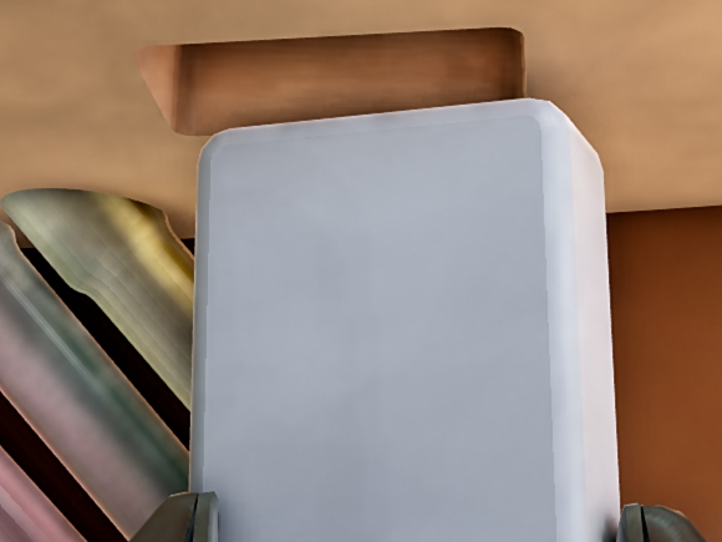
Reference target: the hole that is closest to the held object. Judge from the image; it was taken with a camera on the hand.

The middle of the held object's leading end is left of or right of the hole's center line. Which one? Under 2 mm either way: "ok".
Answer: right

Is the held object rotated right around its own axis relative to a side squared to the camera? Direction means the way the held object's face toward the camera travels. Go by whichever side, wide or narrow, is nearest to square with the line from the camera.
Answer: no

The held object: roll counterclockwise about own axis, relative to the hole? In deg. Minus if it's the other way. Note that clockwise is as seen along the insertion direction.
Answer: +13

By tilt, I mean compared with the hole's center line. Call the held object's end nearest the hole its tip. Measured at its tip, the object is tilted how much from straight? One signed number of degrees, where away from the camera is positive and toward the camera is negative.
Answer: -9°

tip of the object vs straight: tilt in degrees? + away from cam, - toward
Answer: -9°

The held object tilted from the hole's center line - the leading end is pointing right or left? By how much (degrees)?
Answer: 0°

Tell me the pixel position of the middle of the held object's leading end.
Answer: (402, 133)

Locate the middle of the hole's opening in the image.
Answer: (337, 85)

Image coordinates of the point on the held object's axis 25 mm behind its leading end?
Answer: (407, 503)

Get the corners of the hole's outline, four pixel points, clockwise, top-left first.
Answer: (126, 47), (524, 25), (527, 120), (175, 137)

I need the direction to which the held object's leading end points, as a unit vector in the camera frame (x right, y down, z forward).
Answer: [-0.01, -0.96, 0.28]

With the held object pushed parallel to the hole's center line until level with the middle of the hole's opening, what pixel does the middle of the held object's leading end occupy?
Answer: (402, 85)

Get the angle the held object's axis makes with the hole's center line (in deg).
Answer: 9°
